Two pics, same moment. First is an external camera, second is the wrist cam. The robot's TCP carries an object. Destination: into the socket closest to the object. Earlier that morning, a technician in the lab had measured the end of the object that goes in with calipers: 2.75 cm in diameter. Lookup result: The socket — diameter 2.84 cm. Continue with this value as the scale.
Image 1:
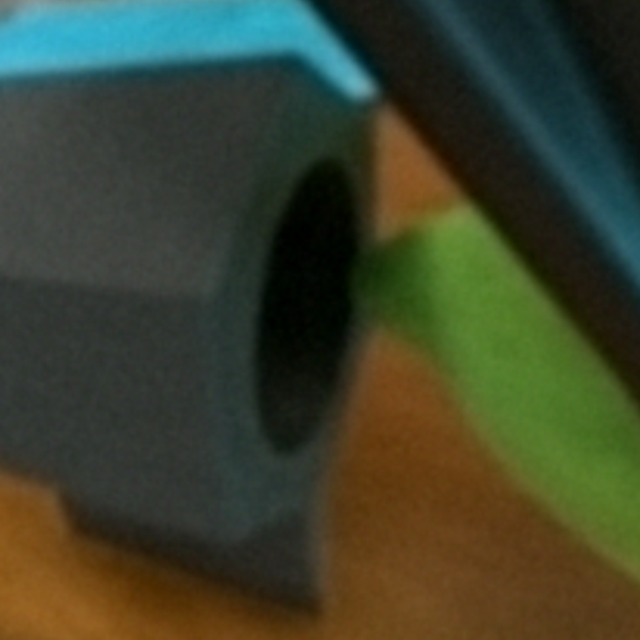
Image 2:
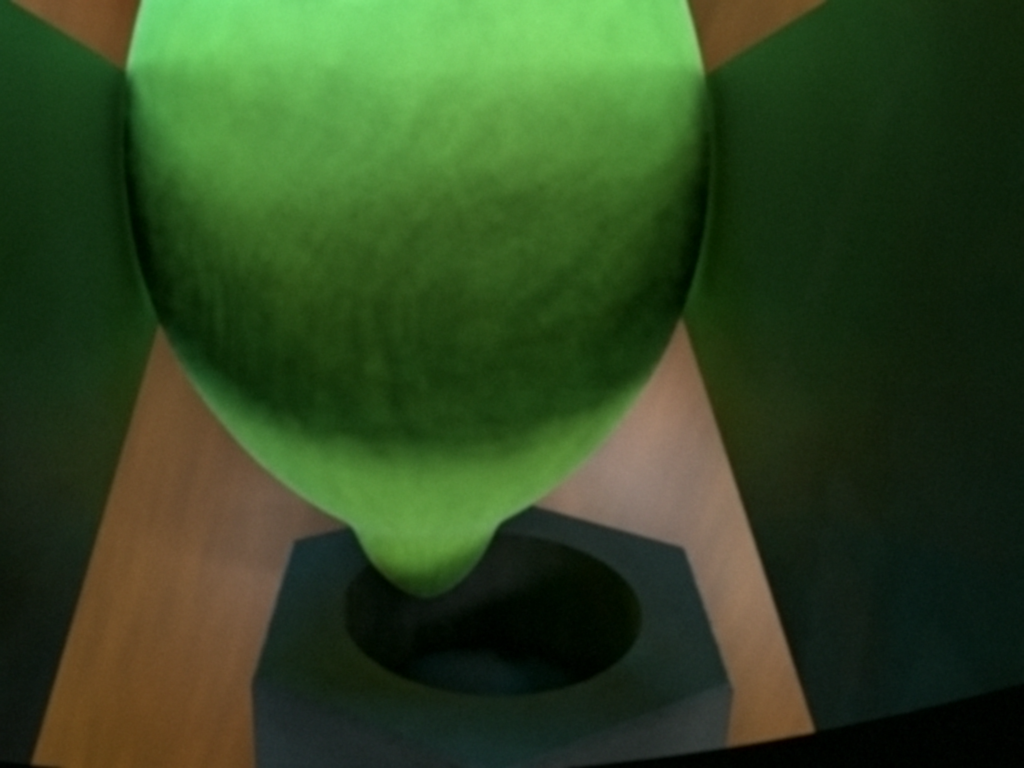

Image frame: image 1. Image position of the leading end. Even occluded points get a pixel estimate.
(351, 275)

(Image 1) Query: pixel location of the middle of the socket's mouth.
(313, 309)

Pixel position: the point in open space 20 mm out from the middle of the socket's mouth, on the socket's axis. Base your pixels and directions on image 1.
(575, 339)

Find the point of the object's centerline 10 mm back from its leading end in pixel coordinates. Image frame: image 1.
(469, 289)

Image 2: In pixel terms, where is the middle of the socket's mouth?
(492, 604)

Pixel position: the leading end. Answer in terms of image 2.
(426, 593)

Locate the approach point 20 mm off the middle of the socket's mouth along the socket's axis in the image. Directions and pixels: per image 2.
(500, 410)

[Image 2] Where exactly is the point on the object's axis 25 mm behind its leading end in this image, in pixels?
(422, 336)

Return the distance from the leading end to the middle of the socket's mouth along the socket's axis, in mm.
1

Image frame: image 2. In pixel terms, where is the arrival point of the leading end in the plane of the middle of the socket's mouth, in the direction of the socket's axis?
(426, 606)

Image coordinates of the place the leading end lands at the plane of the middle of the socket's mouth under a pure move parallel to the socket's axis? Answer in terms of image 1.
(335, 274)

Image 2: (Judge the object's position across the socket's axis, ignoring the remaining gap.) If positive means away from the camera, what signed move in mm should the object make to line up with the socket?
+1 mm

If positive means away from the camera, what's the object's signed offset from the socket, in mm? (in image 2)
-1 mm

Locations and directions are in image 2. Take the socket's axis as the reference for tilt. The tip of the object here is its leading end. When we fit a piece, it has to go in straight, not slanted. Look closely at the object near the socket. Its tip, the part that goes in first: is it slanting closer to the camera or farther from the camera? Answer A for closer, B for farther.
A

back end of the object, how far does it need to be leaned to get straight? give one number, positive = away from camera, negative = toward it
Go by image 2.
-3°

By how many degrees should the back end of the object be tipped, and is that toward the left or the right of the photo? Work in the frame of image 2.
2°, toward the right.

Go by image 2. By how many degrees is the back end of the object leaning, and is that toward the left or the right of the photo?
2°, toward the left.
